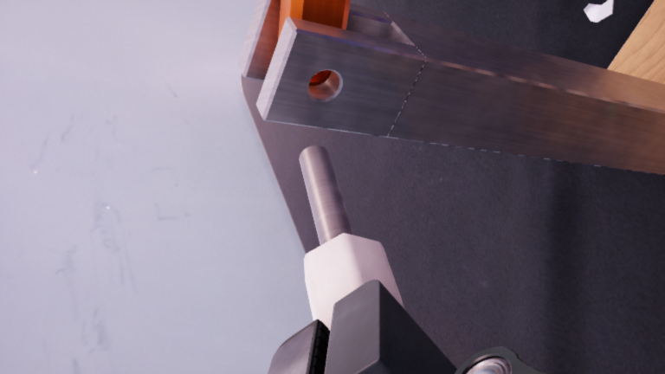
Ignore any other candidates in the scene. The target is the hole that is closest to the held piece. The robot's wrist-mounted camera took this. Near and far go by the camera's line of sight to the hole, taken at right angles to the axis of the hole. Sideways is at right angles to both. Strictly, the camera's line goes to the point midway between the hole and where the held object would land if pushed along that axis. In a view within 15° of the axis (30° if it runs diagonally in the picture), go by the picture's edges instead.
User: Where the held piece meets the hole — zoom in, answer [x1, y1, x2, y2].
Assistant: [160, 0, 440, 280]
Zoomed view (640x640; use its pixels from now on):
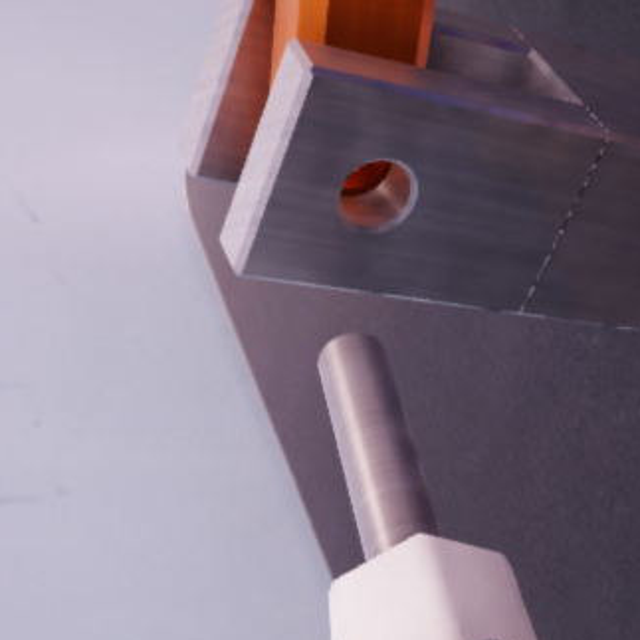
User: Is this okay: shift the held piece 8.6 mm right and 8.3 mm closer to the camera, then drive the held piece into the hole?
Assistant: Not yet. Tilt the held piece's tail end 7° right and 4° farther from the camera, pivoting on its leading end. Then make that move, and guide it straight in.
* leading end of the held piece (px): (350, 353)
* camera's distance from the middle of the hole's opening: 11.9 cm
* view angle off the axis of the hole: 38°
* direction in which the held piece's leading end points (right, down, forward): [-0.19, -0.66, 0.73]
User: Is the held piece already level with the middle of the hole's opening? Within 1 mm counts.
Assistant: no
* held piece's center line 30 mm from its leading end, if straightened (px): (480, 607)
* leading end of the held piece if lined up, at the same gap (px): (403, 239)
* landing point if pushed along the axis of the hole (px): (327, 308)
